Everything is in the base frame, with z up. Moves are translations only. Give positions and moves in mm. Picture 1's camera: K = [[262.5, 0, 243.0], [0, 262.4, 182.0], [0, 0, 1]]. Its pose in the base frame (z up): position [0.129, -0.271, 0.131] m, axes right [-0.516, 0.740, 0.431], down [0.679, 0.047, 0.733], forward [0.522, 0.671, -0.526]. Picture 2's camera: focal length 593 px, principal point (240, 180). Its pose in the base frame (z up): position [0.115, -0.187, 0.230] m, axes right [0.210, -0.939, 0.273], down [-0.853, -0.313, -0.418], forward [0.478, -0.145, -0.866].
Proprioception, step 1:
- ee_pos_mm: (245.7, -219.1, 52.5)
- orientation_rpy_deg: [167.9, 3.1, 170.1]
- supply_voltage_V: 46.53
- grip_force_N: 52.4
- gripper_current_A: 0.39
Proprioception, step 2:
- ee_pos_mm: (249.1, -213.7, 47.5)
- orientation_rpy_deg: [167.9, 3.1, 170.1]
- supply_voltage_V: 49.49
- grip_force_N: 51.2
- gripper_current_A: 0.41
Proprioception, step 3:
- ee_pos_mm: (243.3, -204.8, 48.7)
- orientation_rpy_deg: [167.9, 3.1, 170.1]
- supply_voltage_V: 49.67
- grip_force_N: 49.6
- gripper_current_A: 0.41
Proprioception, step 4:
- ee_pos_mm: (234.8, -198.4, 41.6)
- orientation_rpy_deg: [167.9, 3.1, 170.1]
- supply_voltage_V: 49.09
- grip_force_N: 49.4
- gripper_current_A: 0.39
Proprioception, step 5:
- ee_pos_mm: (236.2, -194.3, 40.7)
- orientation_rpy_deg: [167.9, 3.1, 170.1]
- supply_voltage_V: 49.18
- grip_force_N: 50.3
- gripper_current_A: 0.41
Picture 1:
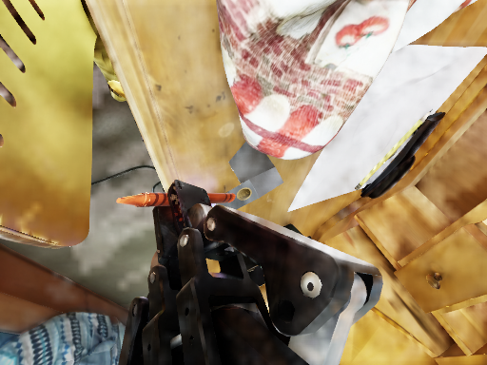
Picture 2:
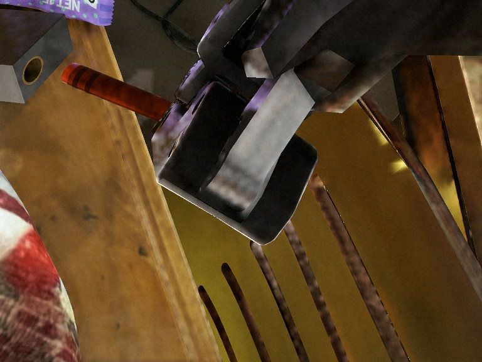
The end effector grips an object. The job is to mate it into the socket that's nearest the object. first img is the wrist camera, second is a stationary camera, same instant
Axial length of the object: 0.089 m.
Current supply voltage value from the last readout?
49.18 V
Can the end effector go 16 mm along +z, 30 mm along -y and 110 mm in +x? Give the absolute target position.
(346.2, -224.3, 56.7)
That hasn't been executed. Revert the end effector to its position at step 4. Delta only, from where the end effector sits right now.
(-1.4, -4.1, 0.9)
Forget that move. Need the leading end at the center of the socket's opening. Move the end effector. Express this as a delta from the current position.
(-3.9, 12.2, -0.9)
